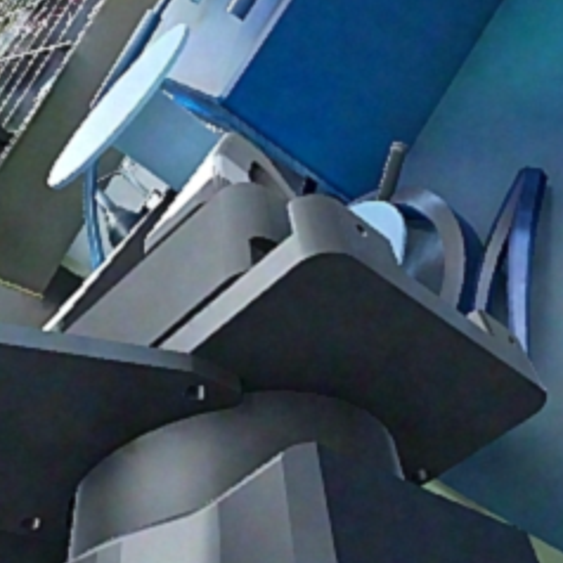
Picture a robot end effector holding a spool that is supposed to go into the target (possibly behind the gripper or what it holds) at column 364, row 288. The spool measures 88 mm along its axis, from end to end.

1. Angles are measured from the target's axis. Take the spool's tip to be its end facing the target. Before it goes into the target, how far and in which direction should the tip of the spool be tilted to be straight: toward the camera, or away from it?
9° away from the camera

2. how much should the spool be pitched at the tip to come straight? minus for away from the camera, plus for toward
-9°

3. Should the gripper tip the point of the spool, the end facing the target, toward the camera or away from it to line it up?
Away from it

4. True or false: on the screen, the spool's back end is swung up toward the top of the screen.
True

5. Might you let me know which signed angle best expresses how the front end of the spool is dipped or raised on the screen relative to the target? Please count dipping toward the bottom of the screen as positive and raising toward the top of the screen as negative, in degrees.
+5°

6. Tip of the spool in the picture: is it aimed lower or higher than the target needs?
lower

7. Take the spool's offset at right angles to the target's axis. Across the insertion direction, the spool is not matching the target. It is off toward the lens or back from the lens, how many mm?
Back from the lens, 5.8 mm.

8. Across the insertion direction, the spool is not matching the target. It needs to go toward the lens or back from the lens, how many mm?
Toward the lens, 5.8 mm.
